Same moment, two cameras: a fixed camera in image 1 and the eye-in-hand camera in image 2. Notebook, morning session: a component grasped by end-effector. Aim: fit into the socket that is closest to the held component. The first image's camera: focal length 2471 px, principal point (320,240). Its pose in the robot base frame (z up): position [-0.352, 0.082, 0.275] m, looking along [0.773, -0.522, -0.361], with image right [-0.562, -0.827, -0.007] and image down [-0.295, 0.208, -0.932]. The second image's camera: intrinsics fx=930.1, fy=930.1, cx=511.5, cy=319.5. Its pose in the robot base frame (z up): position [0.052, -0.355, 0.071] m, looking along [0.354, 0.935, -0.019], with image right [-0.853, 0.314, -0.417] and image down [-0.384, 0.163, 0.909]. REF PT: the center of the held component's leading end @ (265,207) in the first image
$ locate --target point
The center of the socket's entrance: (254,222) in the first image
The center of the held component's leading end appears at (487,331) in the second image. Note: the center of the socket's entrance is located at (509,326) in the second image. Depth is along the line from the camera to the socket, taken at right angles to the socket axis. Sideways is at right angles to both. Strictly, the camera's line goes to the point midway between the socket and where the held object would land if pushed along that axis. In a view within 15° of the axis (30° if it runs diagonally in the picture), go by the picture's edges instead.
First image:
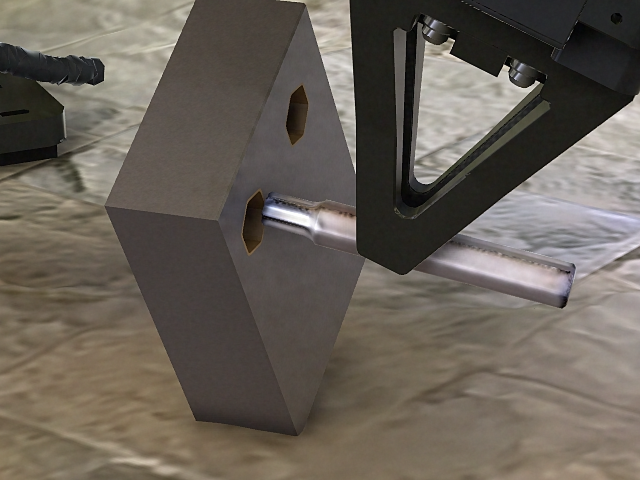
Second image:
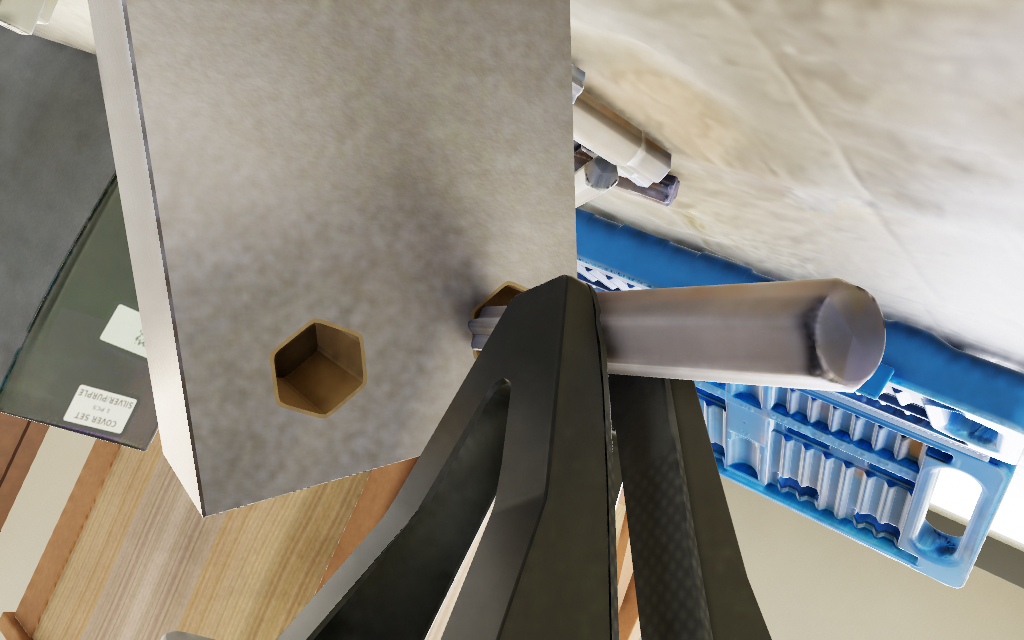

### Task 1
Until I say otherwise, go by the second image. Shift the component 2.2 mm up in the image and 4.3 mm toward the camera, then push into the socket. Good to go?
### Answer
No. That move goes the wrong way. Swing the component's back end 11 degrees down in the image and 8 degrees away from the camera, pivoting on its leading end. Shift the component 2.2 mm up in the image and 4.3 mm away from the camera. Then push it straight in.
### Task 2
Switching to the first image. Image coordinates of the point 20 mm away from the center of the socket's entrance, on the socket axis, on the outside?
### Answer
(334,232)
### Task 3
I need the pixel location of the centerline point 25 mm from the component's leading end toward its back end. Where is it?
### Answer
(367,233)
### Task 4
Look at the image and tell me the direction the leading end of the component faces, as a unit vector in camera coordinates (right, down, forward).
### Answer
[-0.96, -0.25, 0.14]
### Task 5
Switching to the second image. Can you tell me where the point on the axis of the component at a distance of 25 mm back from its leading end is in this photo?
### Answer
(569,332)
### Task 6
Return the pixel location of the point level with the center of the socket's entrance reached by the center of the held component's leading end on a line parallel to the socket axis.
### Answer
(484,330)
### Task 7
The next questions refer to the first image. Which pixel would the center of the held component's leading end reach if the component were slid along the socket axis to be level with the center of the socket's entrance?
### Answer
(261,207)
